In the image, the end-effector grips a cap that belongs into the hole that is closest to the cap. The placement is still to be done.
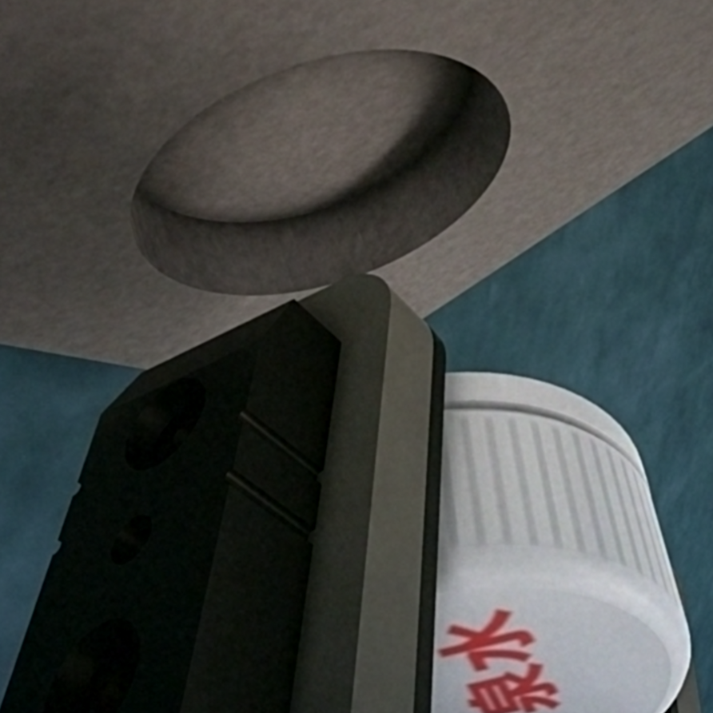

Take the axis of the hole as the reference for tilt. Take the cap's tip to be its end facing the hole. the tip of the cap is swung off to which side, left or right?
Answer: right

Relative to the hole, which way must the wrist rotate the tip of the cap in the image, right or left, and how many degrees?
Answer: Left, 11 degrees

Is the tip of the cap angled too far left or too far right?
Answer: Too far right

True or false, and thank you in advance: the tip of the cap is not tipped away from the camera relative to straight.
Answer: False
